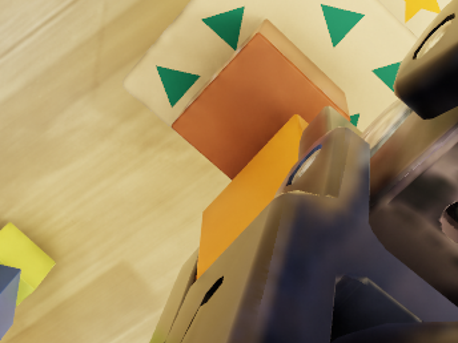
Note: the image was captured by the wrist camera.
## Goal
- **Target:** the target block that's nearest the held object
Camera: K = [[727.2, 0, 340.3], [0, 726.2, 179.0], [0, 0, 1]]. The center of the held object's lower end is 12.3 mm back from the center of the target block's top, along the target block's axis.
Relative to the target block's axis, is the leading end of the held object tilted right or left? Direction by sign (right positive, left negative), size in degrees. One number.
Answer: -6
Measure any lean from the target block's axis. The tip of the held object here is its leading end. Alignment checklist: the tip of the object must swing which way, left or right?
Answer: right
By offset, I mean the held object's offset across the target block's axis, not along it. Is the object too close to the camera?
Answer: No.
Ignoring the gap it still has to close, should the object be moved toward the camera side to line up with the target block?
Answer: Yes
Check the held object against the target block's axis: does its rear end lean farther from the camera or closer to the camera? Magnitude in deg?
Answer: Farther, 3°
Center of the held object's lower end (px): (299, 205)
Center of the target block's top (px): (261, 123)
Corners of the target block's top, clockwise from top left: (258, 30), (352, 119), (263, 209), (168, 127)
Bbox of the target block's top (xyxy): [168, 30, 352, 209]
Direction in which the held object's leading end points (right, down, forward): [-0.13, -0.38, 0.92]
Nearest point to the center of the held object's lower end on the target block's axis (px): (256, 140)
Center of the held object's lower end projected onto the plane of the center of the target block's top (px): (300, 183)
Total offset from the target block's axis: 14.5 mm
